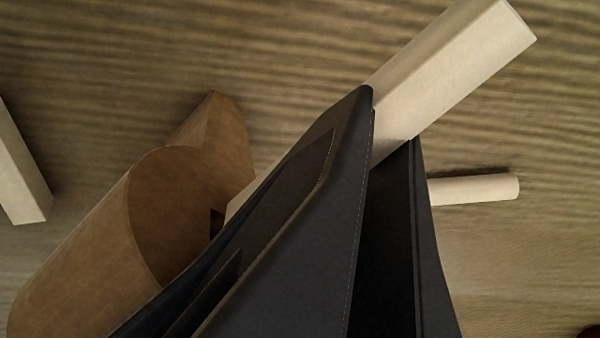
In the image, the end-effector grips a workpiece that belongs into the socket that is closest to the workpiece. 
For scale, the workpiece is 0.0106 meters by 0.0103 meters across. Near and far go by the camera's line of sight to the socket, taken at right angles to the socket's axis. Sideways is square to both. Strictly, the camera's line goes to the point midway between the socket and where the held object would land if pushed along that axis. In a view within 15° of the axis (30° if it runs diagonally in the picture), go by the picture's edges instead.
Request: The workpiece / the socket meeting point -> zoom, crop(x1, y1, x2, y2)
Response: crop(150, 170, 260, 280)
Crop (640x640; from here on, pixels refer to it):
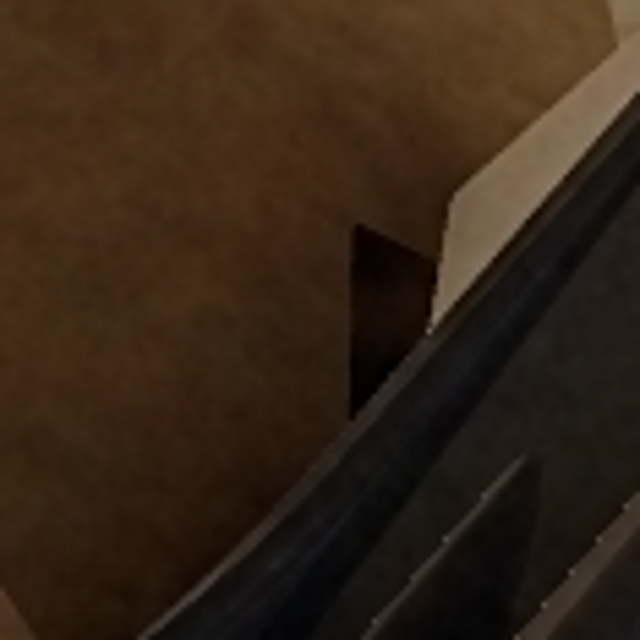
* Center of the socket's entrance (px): (478, 401)
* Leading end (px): (541, 358)
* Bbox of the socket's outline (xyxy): [348, 219, 607, 588]
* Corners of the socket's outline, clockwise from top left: (353, 219), (594, 344), (607, 588), (348, 465)
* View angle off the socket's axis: 54°
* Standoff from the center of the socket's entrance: 2.3 mm
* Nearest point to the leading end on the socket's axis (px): (517, 368)
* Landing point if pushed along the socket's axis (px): (502, 392)
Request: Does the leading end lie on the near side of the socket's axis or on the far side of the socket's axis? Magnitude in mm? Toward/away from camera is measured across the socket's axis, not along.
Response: 1.5 mm to the far side
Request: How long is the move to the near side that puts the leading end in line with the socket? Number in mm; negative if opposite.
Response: 1.5
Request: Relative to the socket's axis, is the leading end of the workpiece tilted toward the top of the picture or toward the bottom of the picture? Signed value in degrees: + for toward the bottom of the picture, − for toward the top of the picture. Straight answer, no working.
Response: -1
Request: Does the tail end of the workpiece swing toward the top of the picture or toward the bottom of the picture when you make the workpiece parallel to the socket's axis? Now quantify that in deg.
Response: 1° up
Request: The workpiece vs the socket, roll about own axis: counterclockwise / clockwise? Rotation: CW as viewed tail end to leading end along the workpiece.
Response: Clockwise
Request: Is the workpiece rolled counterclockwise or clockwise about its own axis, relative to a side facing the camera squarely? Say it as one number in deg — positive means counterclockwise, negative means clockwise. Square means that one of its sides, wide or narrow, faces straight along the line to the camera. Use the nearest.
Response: 28
